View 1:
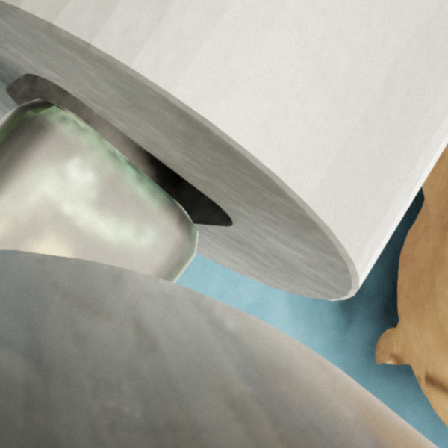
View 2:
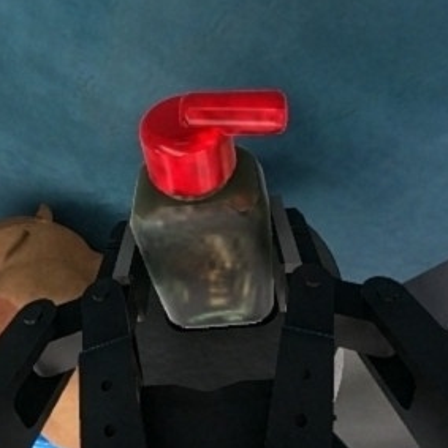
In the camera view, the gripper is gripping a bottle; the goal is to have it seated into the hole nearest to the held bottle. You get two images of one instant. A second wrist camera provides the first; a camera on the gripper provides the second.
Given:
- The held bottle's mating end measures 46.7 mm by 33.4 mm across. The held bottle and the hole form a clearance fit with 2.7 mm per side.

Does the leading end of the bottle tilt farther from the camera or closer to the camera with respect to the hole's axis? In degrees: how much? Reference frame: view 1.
Farther, 1°

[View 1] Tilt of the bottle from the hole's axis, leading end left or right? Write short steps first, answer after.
Leading end at (109,165)
20 mm back along its center line: (48,240)
If it were straight, that would be at (54,245)
The difference has a component of 7.6 px left
At about 4.96 px/mm, that's 7.6 / 4.96 = 1.5 mm
Its back end leans asin(1.5 / 20) = 4° that way, so its leading end points right
Answer: Right

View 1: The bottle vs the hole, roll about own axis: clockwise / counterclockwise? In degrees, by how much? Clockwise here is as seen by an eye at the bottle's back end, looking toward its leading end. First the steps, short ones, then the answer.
Across its leading end, its midline runs from (32,98) to (184,230)
Matched to the hole, that would run from (33,98) to (183,230)
So it's rolled about 2° counterclockwise
Answer: Counterclockwise, 2°

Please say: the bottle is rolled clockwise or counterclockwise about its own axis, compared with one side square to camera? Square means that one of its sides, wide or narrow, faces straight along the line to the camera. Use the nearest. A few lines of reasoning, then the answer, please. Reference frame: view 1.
Across its leading end, its midline runs from (32,98) to (184,230)
Square to the camera, that would run from (30,102) to (190,230)
So it's rolled about 10° clockwise
Answer: Clockwise

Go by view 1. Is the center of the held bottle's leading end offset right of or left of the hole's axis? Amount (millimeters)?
Right, 0.6 mm

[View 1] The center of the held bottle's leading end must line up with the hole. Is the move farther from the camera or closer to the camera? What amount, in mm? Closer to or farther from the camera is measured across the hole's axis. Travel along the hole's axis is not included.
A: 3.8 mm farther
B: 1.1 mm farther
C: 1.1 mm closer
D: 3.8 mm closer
A

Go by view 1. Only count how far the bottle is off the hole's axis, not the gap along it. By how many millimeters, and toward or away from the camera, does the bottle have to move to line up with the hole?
3.8 mm away from the camera.
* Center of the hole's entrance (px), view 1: (113,153)
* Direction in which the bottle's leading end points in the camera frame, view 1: [0.63, -0.76, 0.17]
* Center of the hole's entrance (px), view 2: (220,286)
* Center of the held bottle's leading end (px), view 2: (219,290)
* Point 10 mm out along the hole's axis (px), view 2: (216,275)
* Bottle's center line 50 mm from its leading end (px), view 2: (204,221)
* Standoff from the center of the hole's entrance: 3.4 mm
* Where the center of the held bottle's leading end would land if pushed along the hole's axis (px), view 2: (221,294)
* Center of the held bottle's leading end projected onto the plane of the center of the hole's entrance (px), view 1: (118,152)
